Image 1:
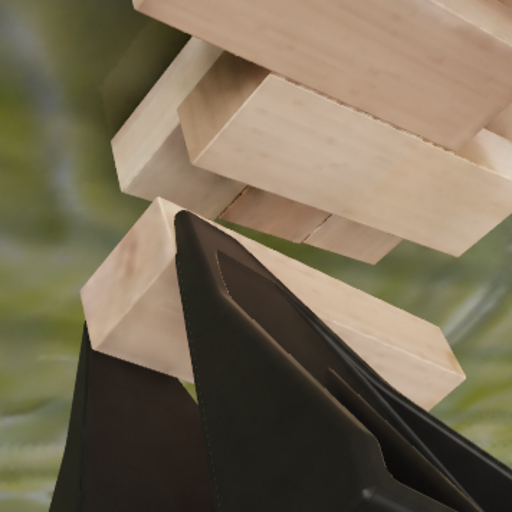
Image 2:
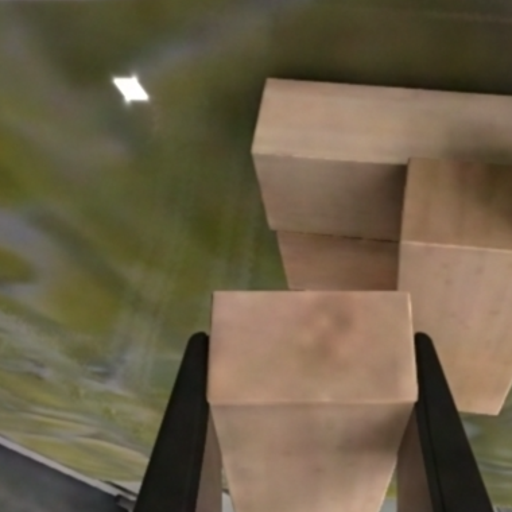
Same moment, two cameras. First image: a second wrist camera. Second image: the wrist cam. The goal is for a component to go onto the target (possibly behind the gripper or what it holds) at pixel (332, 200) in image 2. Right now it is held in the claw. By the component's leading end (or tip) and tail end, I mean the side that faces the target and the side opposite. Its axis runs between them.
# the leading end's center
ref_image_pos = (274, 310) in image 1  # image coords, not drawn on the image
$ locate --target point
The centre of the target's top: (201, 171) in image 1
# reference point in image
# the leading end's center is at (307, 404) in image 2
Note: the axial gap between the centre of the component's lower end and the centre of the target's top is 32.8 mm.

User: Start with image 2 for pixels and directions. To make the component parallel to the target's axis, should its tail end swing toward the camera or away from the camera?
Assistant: Away
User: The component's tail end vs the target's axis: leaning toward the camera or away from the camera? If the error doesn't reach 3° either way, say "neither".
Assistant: Toward
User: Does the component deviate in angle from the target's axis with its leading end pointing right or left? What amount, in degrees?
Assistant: 8° left
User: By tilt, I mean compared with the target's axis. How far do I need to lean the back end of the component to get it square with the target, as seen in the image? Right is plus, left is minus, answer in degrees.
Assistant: -8°
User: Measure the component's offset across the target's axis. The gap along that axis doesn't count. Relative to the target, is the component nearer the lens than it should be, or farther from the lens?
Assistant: Farther
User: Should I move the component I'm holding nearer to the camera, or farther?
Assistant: I should move it nearer.
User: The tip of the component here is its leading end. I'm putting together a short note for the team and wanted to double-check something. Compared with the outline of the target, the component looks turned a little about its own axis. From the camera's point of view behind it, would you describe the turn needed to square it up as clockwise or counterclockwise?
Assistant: Counterclockwise
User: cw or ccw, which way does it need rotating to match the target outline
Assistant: ccw
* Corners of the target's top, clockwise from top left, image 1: (186, 110), (284, 149), (213, 223), (117, 192)
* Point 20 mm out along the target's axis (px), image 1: (221, 246)
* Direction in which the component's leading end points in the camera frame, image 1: [-0.26, -0.70, 0.66]
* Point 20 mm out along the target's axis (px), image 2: (315, 308)
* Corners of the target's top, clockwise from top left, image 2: (248, 149), (410, 164), (403, 243), (266, 230)
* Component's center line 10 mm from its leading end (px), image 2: (307, 464)
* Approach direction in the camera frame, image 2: [0.13, -0.90, 0.41]
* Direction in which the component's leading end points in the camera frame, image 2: [-0.03, -0.88, 0.48]
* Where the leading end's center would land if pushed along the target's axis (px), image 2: (333, 230)
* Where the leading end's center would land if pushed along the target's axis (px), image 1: (238, 184)
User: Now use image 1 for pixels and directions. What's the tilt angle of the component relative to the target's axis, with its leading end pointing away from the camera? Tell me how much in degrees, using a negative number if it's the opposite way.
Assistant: 9
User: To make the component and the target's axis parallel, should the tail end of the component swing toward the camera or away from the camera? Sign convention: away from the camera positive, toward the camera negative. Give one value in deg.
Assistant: 9
